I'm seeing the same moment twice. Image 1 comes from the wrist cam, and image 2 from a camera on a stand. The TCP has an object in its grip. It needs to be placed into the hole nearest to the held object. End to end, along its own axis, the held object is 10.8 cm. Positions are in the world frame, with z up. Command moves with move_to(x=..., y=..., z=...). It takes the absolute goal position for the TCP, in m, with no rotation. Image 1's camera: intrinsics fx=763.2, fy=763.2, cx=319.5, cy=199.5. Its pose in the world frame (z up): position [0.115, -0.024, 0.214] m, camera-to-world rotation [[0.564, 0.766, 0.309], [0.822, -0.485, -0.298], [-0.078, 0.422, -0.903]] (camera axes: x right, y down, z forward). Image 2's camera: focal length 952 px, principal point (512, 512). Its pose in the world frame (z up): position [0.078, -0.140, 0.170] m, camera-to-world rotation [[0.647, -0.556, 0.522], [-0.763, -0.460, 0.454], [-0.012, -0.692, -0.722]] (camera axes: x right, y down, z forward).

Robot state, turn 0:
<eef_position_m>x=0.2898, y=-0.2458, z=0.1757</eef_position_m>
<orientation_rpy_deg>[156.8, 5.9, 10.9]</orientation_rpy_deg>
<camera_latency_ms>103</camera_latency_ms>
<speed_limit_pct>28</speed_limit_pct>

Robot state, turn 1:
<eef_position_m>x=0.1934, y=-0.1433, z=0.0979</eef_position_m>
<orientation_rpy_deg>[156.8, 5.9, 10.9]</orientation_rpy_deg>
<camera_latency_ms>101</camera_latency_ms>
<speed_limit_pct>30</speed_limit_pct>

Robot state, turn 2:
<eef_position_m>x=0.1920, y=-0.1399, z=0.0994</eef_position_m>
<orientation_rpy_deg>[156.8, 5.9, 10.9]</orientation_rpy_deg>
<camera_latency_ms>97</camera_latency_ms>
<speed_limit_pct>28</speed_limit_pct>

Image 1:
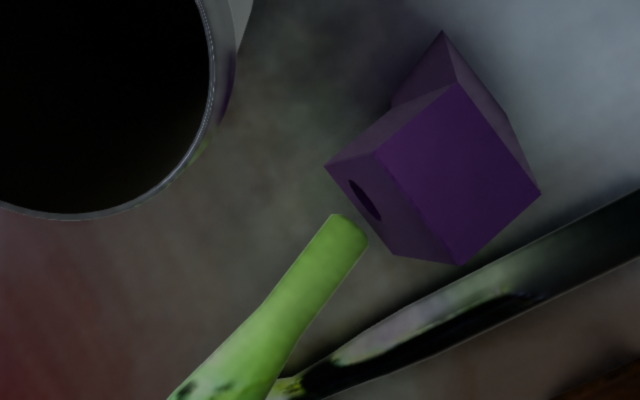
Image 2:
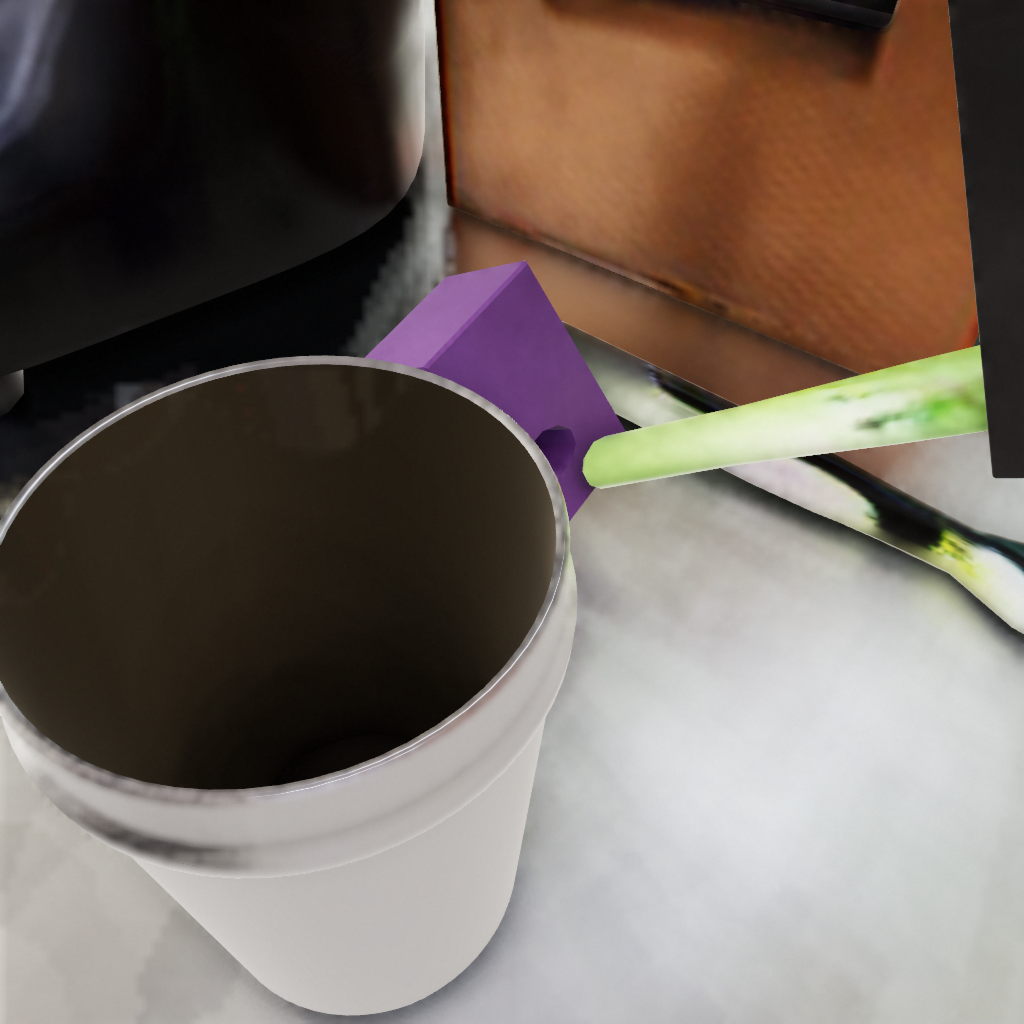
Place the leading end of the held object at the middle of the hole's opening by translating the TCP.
move_to(x=0.1874, y=-0.1341, z=0.1018)
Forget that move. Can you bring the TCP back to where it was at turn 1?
move_to(x=0.1934, y=-0.1433, z=0.0979)
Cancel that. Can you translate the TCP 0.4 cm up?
move_to(x=0.1920, y=-0.1399, z=0.1034)
